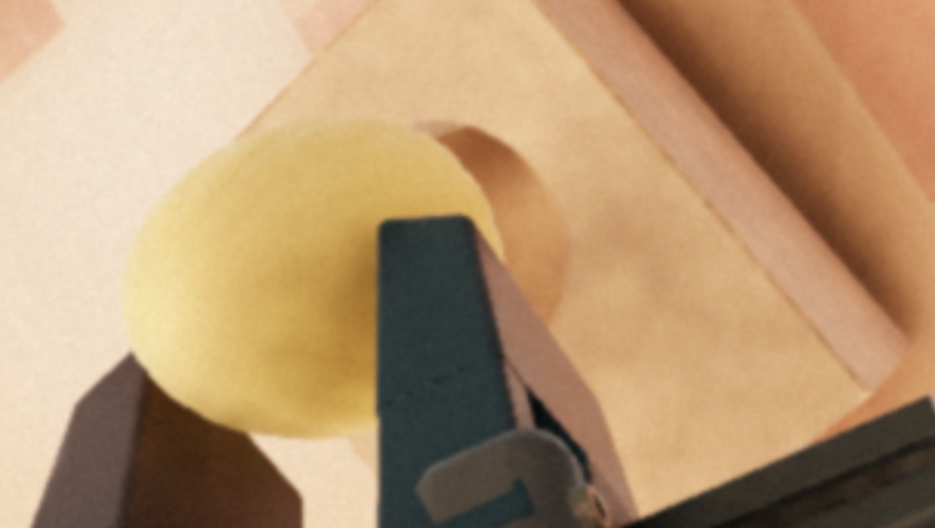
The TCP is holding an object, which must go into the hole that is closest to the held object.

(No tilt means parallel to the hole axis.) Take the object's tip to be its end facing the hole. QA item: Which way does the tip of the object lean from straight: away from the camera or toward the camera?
The tip leans 3° away from the camera.
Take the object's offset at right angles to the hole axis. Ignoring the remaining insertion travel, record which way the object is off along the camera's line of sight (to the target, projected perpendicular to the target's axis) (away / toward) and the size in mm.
Toward, 3.0 mm
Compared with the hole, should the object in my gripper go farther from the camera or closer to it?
It should go farther from the camera.
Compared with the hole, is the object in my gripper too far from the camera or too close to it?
It's too close to the camera.
